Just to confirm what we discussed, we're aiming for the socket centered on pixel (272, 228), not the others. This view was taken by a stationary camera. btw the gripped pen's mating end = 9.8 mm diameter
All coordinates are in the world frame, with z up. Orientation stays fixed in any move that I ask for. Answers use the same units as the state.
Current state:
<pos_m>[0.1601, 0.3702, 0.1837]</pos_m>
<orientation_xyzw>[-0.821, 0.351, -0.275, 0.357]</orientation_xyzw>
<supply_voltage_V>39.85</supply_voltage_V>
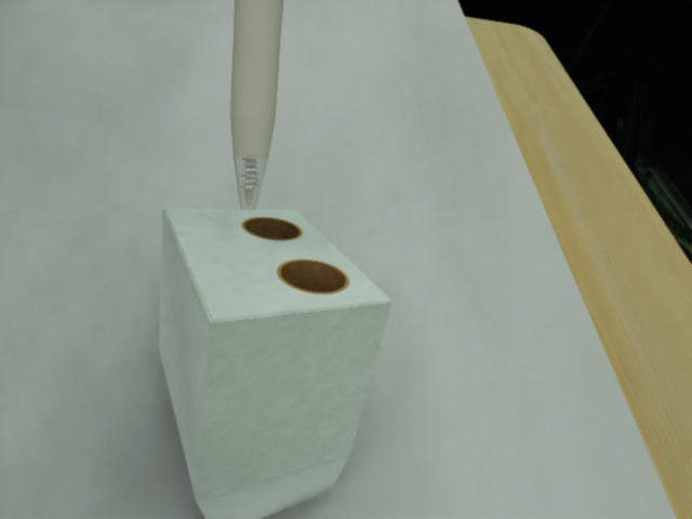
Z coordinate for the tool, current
0.1837 m
